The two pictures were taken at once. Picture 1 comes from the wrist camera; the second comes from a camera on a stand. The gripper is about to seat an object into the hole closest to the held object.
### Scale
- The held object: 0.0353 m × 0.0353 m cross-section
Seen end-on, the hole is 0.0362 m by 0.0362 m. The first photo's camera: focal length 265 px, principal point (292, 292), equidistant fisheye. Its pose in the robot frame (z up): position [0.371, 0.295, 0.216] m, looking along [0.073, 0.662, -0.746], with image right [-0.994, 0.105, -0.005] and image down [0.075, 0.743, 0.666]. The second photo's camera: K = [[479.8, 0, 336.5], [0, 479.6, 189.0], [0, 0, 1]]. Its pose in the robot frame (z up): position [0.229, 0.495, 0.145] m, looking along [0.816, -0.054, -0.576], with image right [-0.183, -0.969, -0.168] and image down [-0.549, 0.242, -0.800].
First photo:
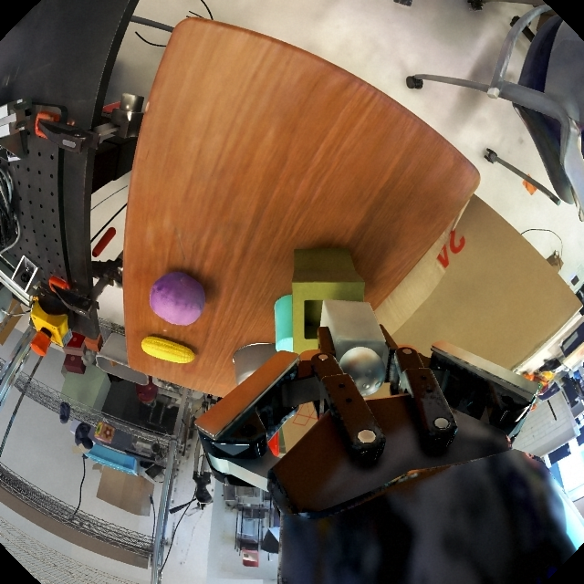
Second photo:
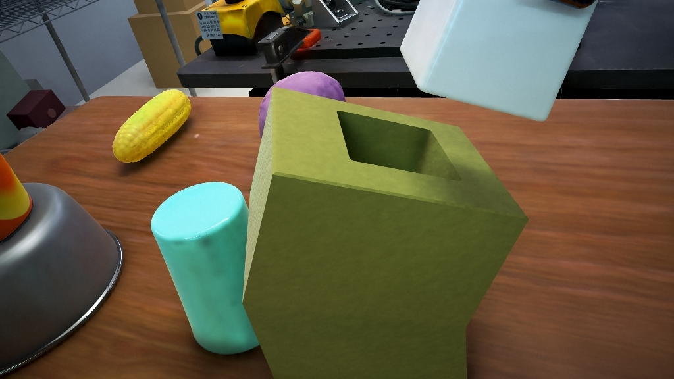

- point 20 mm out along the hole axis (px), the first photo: (326, 329)
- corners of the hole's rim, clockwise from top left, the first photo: (304, 300), (347, 299), (345, 338), (304, 339)
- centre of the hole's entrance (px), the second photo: (395, 143)
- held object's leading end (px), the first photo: (343, 322)

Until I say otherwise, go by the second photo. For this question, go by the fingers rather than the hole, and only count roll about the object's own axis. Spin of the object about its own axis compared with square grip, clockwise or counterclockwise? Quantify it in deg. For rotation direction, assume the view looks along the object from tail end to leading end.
clockwise, 6.1°
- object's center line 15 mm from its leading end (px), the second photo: (488, 31)
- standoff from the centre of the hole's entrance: 27.2 mm

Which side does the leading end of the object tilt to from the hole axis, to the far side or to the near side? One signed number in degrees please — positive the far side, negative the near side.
0.9

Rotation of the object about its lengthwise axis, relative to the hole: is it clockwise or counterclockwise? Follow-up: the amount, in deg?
clockwise, 4.9°
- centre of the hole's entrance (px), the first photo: (325, 320)
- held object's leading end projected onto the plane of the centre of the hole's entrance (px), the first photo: (339, 310)

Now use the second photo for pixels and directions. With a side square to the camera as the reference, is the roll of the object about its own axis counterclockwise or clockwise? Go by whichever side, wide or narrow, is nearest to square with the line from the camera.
counterclockwise
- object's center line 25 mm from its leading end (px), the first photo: (349, 337)
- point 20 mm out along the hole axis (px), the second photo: (416, 85)

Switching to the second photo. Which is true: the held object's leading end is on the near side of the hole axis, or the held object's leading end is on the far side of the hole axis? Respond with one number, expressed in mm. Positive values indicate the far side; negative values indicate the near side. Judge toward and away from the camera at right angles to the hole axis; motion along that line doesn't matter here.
-7.3
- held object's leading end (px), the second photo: (465, 84)
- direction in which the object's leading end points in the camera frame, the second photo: [-0.26, 0.82, 0.51]

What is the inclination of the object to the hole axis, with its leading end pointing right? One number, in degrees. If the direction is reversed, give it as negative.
0.0
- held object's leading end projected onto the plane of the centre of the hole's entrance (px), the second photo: (430, 166)

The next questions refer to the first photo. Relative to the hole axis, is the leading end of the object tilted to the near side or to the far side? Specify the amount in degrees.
near side, 0.6°
